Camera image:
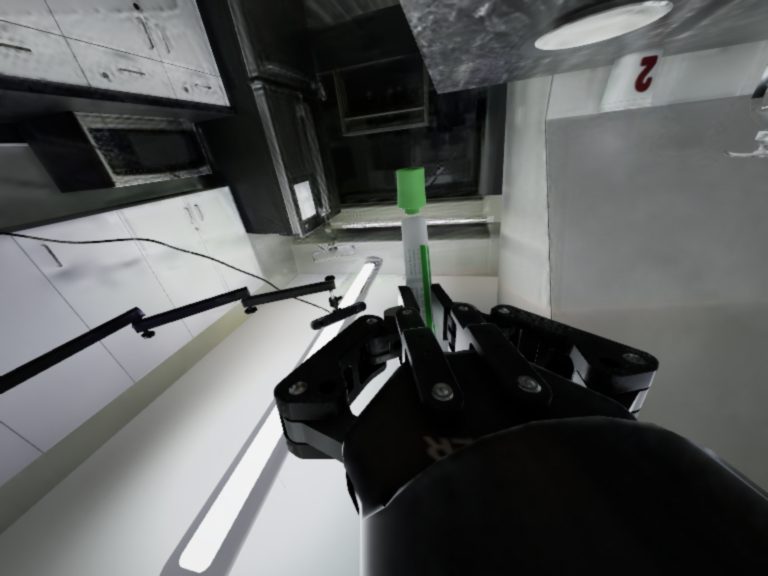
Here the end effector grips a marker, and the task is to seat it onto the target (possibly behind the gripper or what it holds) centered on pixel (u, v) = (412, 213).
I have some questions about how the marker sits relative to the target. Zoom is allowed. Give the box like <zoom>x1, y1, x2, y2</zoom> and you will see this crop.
<zoom>350, 190, 450, 290</zoom>
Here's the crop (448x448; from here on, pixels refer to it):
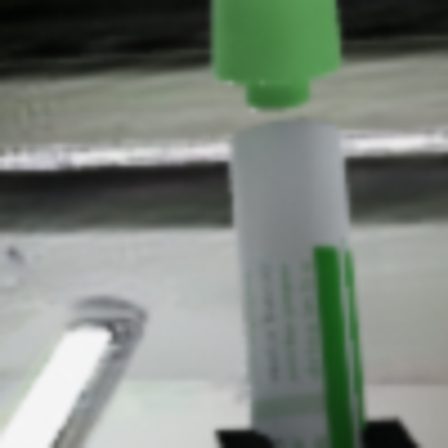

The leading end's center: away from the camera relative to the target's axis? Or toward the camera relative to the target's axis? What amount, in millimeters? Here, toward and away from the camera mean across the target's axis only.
Can't tell exactly from this view: somewhere between 7.0 mm toward and 5.0 mm away. I'd look again from closer, or from another side.

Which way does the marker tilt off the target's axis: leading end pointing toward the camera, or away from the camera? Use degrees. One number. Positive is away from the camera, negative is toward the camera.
32

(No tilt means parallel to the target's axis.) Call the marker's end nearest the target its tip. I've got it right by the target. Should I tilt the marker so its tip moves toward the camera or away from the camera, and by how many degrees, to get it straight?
Tip toward the camera, 32°
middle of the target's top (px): [278, 103]
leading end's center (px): [284, 136]
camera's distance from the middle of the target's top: 17.8 cm
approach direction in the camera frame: [-0.10, -0.87, -0.48]
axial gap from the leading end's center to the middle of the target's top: 5.0 mm
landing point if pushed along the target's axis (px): [282, 102]
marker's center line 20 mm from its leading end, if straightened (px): [290, 261]
